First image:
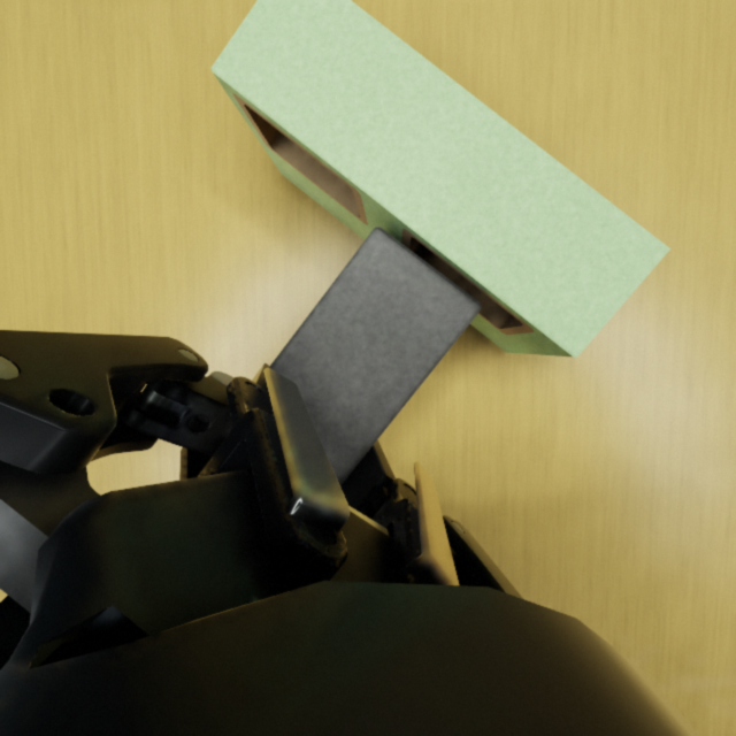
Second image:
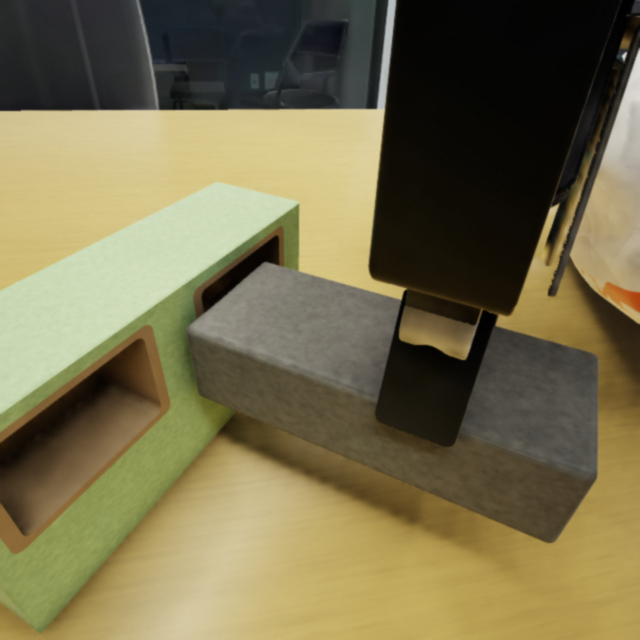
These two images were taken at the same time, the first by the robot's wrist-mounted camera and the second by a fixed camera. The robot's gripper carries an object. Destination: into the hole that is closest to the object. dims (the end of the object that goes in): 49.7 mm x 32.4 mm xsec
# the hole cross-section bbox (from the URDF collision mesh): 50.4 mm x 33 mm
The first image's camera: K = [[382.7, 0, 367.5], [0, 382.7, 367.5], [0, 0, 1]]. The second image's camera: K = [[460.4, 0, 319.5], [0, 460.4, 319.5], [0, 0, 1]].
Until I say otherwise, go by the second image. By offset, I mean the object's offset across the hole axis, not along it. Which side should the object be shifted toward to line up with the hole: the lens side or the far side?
the far side
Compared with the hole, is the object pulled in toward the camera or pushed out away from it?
Pulled in
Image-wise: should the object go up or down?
Up
